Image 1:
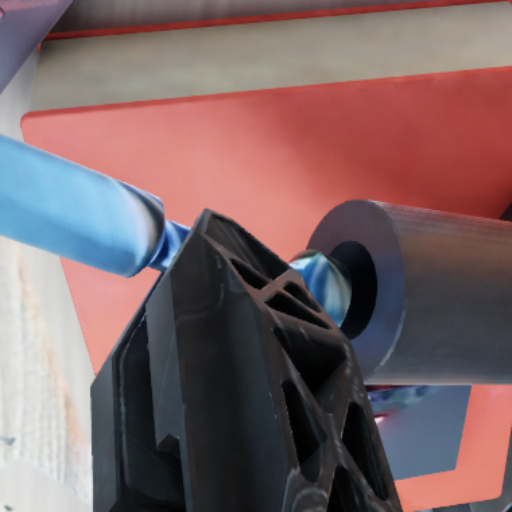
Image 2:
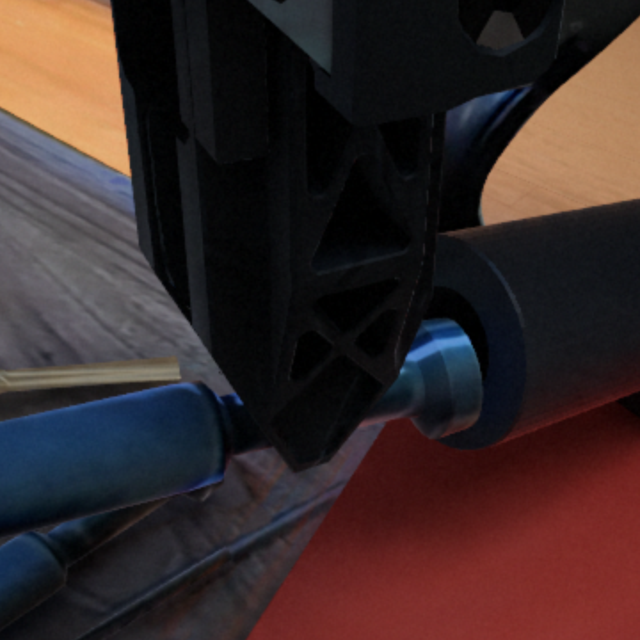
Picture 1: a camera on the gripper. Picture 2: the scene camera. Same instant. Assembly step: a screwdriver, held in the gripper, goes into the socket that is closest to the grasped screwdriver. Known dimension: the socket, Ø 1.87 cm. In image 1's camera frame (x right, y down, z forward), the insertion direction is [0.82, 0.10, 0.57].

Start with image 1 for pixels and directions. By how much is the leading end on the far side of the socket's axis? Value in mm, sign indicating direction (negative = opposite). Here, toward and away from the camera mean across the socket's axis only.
4.5

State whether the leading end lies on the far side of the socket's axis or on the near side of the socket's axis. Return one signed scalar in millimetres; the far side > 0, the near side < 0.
4.5

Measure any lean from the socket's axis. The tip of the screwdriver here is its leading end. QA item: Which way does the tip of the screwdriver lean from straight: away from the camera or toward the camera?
The tip leans 3° away from the camera.

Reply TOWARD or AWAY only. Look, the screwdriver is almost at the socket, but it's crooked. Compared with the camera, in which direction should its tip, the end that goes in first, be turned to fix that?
TOWARD

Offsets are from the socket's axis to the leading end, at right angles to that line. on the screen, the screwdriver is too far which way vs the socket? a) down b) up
a

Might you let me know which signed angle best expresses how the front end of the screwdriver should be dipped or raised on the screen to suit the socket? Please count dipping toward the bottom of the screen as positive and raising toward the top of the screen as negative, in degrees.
-14°

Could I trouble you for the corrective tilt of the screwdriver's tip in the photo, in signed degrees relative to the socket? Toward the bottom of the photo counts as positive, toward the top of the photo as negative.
-14°

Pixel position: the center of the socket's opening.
(346, 290)

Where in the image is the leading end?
(320, 303)

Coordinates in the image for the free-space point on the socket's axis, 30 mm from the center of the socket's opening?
(200, 278)

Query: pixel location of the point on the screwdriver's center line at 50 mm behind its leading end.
(77, 209)

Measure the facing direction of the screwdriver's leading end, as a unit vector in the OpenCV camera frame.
[0.74, 0.33, 0.58]

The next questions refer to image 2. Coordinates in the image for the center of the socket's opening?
(445, 344)

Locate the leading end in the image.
(453, 372)

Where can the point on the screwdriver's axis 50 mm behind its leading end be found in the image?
(122, 449)

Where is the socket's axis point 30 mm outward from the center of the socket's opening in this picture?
(287, 388)

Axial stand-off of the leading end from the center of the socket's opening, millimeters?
2.5 mm

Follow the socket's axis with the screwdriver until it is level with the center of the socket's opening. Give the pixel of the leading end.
(465, 369)

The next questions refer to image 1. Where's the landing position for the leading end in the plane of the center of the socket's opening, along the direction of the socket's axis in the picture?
(331, 304)

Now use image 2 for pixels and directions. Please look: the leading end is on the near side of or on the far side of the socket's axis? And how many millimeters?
near side, 2.8 mm

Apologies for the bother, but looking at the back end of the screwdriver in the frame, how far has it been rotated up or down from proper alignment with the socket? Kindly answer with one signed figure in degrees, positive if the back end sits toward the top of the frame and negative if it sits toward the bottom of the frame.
+3°

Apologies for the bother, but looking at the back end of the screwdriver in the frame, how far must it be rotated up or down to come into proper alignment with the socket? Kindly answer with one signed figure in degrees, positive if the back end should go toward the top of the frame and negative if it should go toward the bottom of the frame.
-3°

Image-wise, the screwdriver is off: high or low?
Low

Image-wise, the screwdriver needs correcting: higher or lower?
Higher
